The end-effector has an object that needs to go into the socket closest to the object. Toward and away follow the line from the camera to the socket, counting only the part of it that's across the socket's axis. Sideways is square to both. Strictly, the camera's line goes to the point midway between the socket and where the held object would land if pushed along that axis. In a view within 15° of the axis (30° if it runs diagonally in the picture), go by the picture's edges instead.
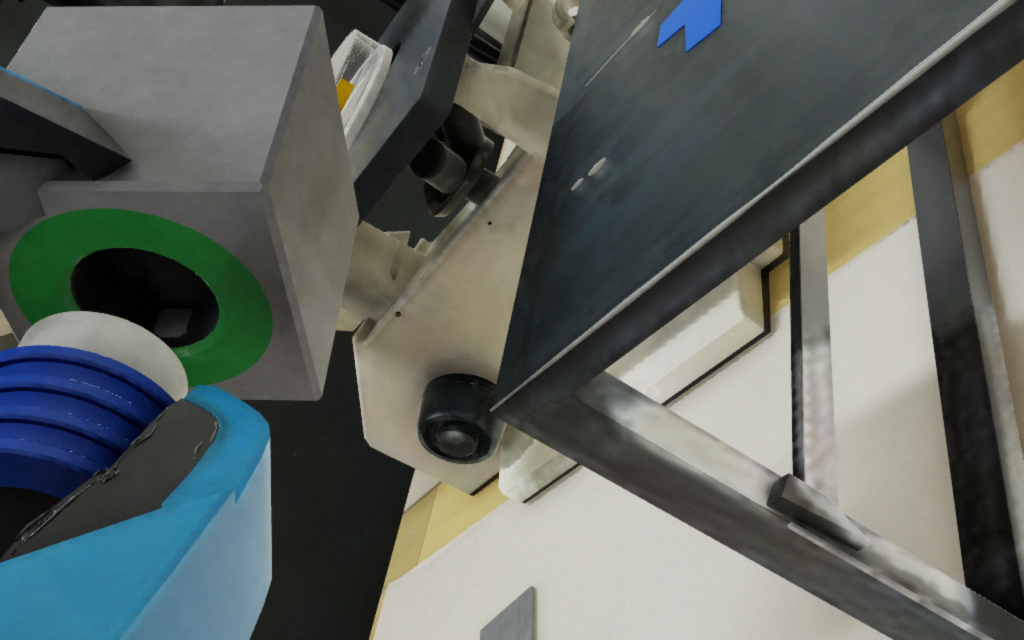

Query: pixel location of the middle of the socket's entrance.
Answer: x=142, y=305
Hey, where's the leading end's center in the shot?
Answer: x=106, y=369
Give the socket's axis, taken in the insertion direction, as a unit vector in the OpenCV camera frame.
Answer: [0.03, -0.73, 0.68]
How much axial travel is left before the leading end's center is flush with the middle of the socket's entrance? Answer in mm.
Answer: 30.7 mm
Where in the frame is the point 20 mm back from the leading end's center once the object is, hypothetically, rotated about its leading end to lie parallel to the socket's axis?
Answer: x=74, y=453
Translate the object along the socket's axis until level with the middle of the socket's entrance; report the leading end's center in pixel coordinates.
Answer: x=147, y=260
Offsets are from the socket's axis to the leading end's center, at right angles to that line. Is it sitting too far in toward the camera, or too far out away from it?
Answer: Too far in toward the camera
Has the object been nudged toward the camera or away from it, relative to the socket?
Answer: Toward it
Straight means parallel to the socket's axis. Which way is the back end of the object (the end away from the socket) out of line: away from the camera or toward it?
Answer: Toward it
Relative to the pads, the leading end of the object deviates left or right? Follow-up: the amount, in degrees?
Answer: 1° left
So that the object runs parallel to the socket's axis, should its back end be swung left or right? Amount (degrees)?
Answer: 3° right
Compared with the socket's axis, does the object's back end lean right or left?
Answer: left
